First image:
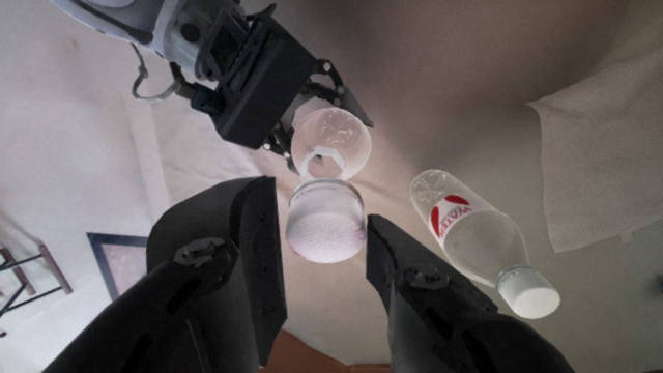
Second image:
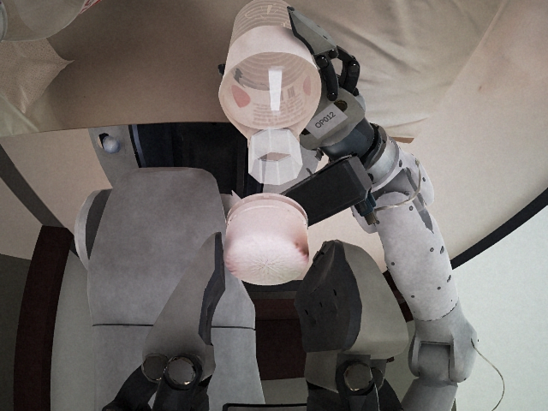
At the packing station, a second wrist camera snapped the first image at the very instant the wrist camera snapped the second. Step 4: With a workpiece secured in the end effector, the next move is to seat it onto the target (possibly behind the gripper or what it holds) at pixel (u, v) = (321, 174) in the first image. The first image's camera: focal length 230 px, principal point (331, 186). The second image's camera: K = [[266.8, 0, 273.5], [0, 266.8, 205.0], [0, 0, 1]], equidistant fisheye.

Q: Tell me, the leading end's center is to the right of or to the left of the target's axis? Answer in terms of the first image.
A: right
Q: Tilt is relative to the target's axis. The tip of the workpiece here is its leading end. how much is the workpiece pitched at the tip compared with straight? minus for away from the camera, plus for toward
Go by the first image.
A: +14°
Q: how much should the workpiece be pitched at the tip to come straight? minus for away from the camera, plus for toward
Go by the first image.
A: -14°
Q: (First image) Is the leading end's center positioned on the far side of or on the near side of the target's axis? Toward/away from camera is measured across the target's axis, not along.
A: far side
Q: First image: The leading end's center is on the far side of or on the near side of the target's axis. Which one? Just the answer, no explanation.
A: far side
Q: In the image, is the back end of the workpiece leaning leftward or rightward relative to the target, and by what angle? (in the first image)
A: Rightward, 9°
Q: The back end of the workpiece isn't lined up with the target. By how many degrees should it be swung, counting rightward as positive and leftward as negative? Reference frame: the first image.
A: -9°
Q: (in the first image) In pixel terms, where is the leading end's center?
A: (326, 207)
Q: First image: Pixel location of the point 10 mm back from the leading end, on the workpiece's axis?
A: (325, 223)
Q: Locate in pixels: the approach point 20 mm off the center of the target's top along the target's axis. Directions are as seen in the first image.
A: (317, 187)
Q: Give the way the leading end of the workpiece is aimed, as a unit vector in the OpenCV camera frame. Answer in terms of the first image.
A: [-0.01, -0.61, 0.79]
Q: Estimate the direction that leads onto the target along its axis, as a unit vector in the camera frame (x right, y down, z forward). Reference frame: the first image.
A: [0.08, -0.37, 0.93]
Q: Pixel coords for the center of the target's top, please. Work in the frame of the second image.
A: (275, 168)
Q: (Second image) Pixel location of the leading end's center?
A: (267, 225)
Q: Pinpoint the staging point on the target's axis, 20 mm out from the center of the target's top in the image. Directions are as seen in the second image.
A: (277, 202)
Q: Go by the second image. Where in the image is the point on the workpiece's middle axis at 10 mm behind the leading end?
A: (266, 243)
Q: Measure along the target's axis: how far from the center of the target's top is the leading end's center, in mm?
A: 33.9 mm
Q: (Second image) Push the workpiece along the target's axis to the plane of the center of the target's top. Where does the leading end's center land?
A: (264, 162)
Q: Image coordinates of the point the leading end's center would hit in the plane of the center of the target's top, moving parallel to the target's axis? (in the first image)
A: (331, 181)
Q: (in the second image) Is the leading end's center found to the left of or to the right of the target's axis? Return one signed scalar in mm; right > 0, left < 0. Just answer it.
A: -5.2
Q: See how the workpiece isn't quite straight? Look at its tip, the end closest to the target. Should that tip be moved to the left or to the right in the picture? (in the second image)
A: Left
